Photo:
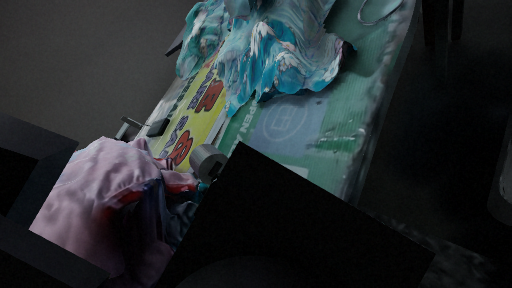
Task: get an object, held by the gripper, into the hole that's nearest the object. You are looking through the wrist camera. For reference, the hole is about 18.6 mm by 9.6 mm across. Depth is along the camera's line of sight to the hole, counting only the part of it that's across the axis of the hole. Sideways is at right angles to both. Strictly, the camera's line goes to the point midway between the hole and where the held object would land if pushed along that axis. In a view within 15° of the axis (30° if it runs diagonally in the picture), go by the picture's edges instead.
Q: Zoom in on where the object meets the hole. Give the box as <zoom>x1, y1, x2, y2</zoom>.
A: <zoom>170, 130, 270, 230</zoom>
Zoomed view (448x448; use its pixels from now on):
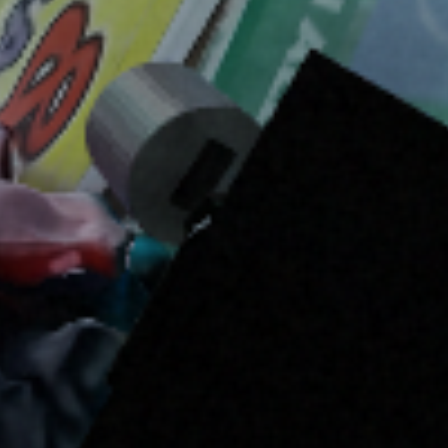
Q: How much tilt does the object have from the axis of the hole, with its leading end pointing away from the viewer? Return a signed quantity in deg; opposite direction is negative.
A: -1
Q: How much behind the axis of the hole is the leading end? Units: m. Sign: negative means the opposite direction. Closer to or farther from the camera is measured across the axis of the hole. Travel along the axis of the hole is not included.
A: 0.0058
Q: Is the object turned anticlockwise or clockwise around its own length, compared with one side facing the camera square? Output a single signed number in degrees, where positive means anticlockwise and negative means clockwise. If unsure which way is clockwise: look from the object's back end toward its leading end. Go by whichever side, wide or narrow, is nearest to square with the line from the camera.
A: 23
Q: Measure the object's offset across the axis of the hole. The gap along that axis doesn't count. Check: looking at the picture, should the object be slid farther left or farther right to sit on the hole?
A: Farther right
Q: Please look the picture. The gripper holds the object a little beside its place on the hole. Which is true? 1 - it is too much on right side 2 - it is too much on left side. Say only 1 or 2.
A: 2
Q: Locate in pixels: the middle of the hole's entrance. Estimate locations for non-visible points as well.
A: [203, 176]
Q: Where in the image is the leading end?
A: [203, 214]
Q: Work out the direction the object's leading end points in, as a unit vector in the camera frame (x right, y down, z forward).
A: [-0.56, -0.31, 0.77]
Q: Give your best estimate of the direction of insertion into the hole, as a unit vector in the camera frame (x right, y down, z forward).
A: [-0.56, -0.30, 0.77]
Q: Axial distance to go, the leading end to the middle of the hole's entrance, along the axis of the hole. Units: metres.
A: 0.0035 m
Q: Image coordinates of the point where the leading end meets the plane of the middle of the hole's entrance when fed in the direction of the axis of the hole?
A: [197, 208]
